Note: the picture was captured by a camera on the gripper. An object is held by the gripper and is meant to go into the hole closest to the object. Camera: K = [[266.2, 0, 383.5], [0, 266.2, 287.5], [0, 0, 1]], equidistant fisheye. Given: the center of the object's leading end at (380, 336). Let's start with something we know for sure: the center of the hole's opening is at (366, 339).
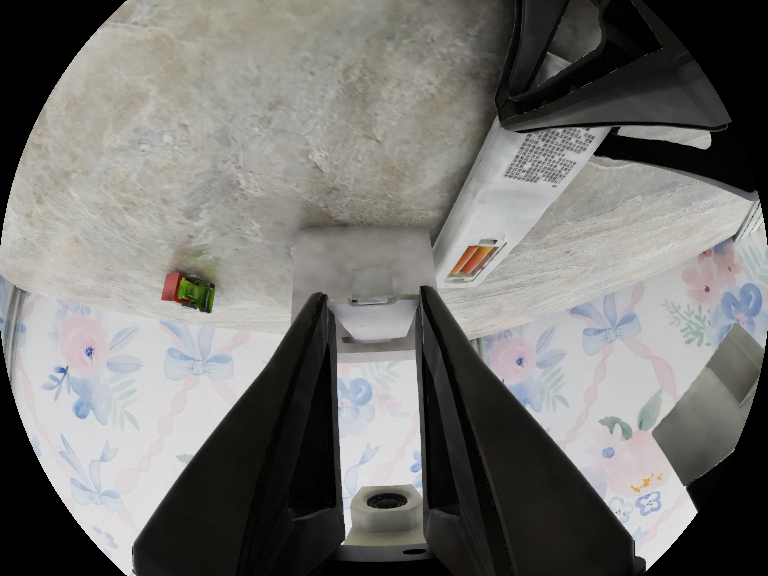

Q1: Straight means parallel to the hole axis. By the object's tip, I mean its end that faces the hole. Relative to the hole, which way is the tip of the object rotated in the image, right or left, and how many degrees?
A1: Right, 6 degrees

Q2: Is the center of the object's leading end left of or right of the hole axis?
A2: Right

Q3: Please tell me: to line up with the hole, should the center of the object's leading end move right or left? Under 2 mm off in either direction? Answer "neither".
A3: Left

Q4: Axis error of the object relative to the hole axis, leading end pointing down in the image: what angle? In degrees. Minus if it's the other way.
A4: -1

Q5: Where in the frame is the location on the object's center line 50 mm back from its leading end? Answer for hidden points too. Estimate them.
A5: (374, 309)

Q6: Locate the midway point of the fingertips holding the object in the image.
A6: (375, 308)

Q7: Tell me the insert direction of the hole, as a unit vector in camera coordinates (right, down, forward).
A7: [-0.08, 0.36, 0.93]

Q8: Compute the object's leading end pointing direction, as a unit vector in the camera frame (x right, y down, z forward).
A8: [0.02, 0.34, 0.94]

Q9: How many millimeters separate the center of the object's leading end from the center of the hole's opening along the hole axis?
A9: Hard to tell when looking along the axis: about 10 to 25 mm. A side view would help.

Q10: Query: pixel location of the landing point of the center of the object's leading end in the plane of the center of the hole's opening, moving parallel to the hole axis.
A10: (378, 341)
